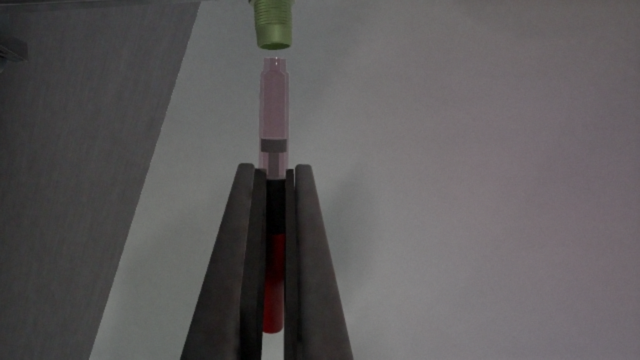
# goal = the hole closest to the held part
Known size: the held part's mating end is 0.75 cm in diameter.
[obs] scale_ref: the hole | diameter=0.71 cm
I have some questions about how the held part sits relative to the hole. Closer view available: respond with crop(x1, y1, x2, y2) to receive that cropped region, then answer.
crop(210, 0, 370, 160)
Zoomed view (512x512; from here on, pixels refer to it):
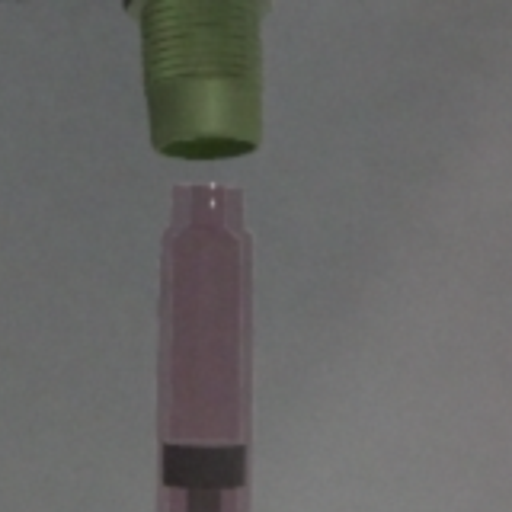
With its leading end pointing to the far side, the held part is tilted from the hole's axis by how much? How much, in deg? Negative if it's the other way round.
-8
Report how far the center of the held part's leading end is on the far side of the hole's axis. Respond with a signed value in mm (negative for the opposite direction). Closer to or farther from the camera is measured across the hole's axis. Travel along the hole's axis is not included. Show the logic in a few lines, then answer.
Leading end at (208, 185), hole at (207, 148)
Gap along the axis ≈ 2.1 mm
Pushed straight in, it lands at (206, 157)
Its miss has a component of 8.6 px to the far side
Scale that way ≈ 2.84 px/mm
Offset = 8.6 / 2.84 = 3.0 mm
Final answer: 3.0
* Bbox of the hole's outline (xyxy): [159, 137, 255, 159]
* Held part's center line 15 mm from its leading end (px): (205, 382)
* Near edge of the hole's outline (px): (207, 137)
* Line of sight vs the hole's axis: 78°
